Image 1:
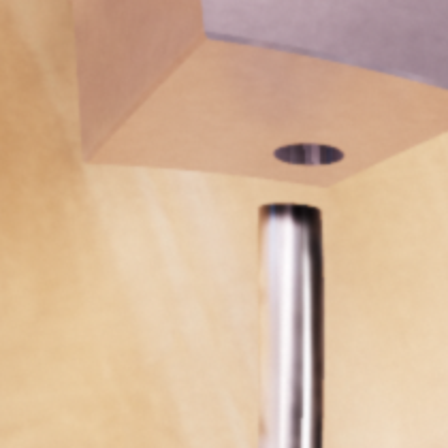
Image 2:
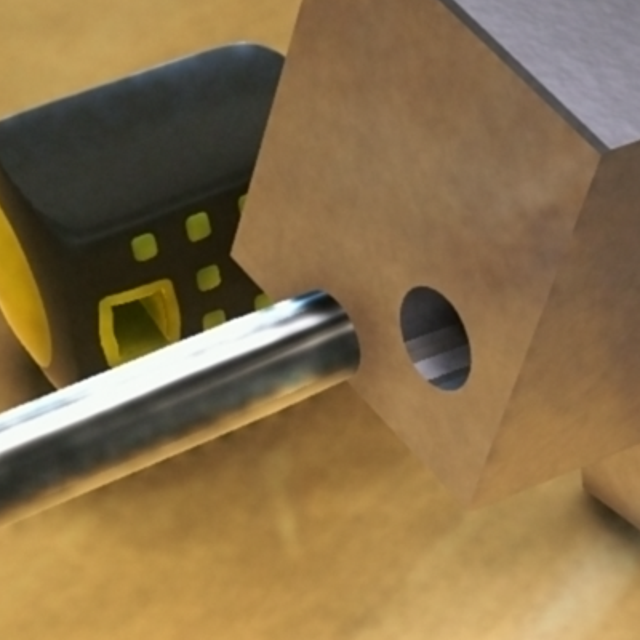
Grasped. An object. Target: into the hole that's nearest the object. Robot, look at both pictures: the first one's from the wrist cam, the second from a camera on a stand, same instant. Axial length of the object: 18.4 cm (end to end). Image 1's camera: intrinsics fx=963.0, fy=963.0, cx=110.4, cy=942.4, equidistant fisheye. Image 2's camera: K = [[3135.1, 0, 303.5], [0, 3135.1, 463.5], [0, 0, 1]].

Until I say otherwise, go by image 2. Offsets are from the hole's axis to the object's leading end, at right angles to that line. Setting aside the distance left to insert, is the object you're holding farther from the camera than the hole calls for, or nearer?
Farther
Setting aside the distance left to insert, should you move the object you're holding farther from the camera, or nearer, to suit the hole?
Nearer
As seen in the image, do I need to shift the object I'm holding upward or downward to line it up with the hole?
downward
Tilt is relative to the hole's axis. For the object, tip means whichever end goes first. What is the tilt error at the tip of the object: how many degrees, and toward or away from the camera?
4° toward the camera
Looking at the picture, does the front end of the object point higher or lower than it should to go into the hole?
higher
